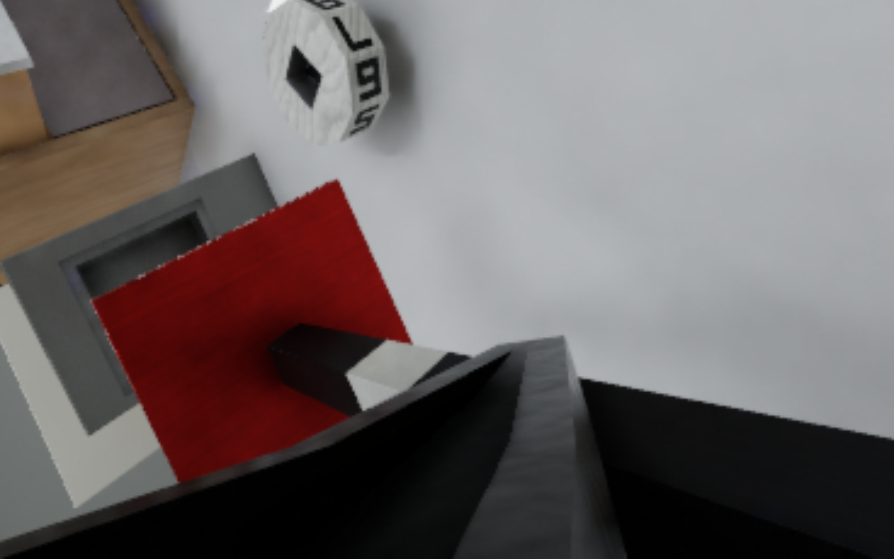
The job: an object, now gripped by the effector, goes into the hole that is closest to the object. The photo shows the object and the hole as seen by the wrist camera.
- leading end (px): [280, 348]
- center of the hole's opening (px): [165, 290]
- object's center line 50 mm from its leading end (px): [379, 382]
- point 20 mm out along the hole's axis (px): [172, 293]
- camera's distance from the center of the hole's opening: 33.4 cm
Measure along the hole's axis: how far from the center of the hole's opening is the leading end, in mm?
Unclear when looking along the axis: about 187 to 222 mm. A look from the side would help.
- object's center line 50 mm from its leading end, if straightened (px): [383, 399]
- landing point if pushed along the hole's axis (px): [155, 288]
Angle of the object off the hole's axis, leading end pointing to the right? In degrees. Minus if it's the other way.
1
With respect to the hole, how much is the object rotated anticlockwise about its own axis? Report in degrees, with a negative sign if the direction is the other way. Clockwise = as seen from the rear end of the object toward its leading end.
-1
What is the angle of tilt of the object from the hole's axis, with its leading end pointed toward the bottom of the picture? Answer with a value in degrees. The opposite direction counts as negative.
4
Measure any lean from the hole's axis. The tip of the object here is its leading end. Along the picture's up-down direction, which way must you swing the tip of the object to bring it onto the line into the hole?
Upward
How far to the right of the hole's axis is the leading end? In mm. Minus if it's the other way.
-6.3
